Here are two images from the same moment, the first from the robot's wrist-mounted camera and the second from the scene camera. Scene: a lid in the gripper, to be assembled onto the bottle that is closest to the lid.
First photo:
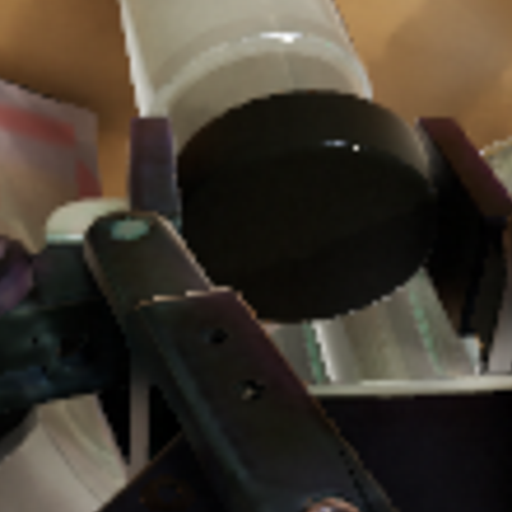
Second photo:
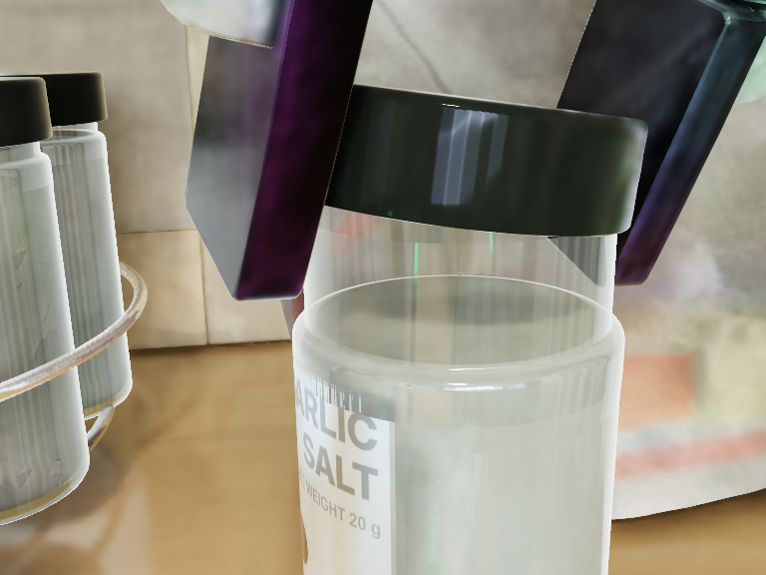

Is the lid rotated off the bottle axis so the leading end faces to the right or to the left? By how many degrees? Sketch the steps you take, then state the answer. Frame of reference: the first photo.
Leading end at (298,189)
10 mm back along its center line: (304,234)
If it were straight, that would be at (312,235)
The difference has a component of 7.5 px to the left
At about 6.1 px/mm, that's 7.5 / 6.1 = 1.2 mm
Its rear end leans asin(1.2 / 10) = 7° that way, so its leading end points to the right
Answer: 7° right
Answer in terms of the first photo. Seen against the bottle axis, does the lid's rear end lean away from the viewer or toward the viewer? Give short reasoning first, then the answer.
If it were straight, the lid would be seen about 51° from end-on
It's seen about 47° from end-on
Its rear end leans 51 - 47 = 4° toward the viewer, so its leading end points away from the viewer
Answer: toward
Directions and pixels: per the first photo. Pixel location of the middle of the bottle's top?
(261,130)
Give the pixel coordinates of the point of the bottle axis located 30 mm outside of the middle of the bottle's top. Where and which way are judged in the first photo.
(300,262)
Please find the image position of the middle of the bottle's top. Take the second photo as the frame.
(455,313)
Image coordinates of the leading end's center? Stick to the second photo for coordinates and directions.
(442,198)
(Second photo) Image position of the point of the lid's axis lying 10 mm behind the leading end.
(453,116)
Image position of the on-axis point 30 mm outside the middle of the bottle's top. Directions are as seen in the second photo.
(458,77)
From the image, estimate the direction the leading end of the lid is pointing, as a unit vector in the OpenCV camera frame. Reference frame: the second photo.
[-0.12, 0.96, 0.24]
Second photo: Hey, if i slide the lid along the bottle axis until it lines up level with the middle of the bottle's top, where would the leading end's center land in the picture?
(441,319)
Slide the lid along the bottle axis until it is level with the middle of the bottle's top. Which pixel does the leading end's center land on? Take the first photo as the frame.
(278,124)
